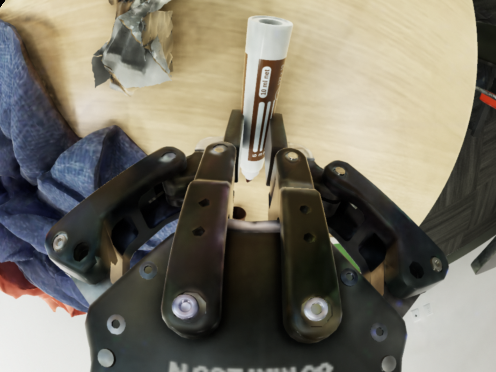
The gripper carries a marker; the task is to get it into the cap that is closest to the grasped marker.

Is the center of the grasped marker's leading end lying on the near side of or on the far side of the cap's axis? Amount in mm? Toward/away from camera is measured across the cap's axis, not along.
Far side, 4.5 mm
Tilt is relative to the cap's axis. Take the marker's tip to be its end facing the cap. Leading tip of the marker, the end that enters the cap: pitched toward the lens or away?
Away
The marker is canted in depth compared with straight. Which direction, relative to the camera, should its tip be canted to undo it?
Toward the camera
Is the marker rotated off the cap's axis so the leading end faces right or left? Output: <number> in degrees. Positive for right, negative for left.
5
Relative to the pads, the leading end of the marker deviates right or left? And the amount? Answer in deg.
Left, 1°
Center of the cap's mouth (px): [237, 212]
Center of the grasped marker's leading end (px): [249, 181]
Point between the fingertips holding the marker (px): [255, 127]
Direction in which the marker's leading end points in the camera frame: [-0.12, 0.53, 0.84]
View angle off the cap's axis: 45°
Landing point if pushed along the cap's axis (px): [241, 210]
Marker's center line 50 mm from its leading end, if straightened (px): [266, 118]
